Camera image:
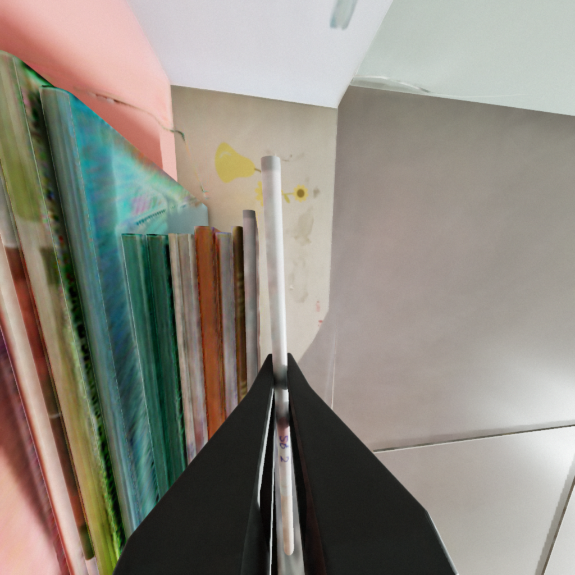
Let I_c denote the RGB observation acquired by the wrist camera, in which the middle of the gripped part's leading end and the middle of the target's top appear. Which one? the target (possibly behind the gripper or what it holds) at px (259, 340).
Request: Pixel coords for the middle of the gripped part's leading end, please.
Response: (275, 334)
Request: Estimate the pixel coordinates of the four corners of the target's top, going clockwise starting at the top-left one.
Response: (256, 209), (259, 236), (260, 385), (260, 537)
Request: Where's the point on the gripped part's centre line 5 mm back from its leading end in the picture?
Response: (281, 334)
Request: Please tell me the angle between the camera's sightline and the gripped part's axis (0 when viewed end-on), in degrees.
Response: 89 deg
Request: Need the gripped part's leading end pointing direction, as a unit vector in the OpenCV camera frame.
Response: [-1.00, 0.05, -0.05]
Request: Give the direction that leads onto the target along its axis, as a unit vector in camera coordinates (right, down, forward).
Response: [-0.99, 0.01, -0.13]
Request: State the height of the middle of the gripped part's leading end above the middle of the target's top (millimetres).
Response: 13.9 mm
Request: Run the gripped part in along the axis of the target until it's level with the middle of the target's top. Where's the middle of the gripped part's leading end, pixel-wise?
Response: (259, 335)
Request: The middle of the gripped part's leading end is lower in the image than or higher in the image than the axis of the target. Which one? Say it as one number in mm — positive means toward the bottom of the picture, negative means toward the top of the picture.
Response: -4.8
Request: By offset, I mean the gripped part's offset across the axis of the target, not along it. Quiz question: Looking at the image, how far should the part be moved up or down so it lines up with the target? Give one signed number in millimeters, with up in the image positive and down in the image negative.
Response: -4.8 mm
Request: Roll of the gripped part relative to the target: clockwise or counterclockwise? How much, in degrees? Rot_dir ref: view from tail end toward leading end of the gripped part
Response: Counterclockwise, 6 deg
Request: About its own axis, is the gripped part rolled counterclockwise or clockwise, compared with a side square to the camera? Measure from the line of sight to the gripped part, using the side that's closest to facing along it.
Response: Counterclockwise
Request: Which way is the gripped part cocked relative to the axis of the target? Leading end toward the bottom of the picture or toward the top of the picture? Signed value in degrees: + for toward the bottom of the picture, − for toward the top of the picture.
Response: +1
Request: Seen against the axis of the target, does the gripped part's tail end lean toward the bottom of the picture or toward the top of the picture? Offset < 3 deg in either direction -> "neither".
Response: neither
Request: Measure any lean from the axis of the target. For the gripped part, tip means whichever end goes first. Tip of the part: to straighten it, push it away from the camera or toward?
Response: Toward
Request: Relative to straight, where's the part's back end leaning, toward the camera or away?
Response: It's leaning toward the camera.
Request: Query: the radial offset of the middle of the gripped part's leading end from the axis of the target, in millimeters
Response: 31.9 mm
